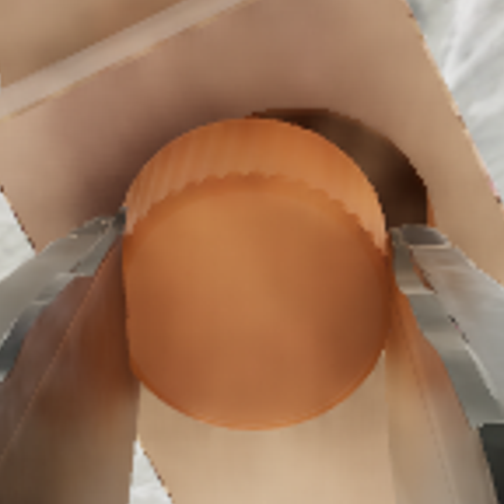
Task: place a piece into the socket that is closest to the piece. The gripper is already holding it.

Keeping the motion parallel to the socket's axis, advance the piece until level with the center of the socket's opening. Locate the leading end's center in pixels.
(250, 238)

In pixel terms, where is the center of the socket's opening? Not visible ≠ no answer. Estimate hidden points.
(296, 240)

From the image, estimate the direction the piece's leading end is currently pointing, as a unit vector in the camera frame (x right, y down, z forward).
[0.10, -0.33, 0.94]

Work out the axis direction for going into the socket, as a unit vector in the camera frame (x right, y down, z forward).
[0.11, -0.26, 0.96]

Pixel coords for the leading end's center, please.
(250, 244)

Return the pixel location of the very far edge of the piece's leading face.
(250, 362)

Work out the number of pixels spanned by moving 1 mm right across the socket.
9.5

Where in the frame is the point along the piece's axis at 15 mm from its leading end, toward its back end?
(249, 307)
